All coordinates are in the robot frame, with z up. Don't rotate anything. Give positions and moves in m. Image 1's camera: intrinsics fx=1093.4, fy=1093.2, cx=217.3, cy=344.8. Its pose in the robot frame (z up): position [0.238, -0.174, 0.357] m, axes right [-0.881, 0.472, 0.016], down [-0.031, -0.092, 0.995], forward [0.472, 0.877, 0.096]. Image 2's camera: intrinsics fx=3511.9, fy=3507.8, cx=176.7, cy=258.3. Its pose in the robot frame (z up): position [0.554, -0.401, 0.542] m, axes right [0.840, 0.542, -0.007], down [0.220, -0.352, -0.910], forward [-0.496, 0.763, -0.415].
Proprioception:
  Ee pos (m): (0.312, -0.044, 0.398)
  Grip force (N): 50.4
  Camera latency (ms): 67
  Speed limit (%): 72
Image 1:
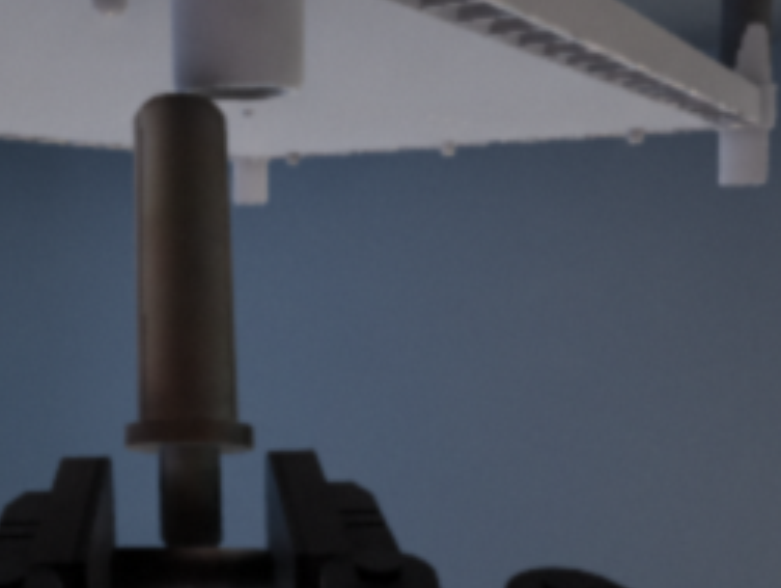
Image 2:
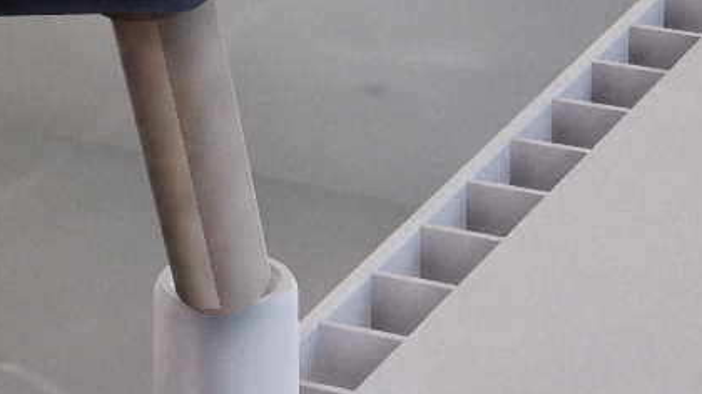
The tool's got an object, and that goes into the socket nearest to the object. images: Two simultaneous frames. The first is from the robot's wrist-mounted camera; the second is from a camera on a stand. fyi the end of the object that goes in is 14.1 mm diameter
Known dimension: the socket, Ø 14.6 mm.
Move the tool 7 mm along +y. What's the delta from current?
(0.000, 0.007, 0.000)

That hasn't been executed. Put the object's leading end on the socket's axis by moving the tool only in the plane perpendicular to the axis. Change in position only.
(-0.005, 0.009, 0.000)
